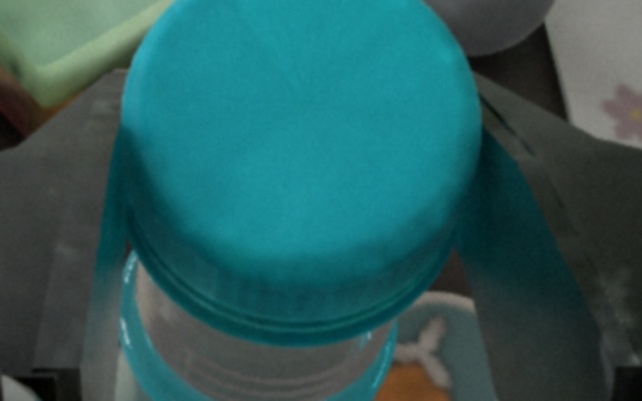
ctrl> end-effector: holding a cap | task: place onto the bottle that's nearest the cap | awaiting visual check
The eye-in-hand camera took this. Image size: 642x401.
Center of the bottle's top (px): (278, 237)
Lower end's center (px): (290, 178)
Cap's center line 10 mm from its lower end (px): (297, 138)
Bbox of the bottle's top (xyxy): [153, 132, 402, 354]
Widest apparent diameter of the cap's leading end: 347 px
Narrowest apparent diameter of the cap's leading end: 323 px
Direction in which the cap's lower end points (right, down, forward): [-0.02, 0.40, 0.92]
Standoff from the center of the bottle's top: 6.1 mm
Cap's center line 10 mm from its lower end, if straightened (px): (307, 117)
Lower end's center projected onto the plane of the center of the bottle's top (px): (281, 211)
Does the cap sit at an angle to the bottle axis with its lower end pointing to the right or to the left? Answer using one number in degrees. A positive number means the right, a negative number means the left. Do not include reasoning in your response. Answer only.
2.0
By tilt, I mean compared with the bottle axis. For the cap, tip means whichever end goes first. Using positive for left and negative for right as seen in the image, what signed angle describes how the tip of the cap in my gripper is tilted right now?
-2.0°
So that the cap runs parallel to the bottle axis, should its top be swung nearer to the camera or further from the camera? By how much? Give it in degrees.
12.6° further
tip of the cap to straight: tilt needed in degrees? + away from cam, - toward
-12.6°
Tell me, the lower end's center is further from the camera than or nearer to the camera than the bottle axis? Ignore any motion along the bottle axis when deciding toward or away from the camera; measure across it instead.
Further
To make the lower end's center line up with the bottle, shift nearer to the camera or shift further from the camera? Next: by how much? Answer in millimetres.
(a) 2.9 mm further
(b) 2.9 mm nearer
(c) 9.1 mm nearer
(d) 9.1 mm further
b
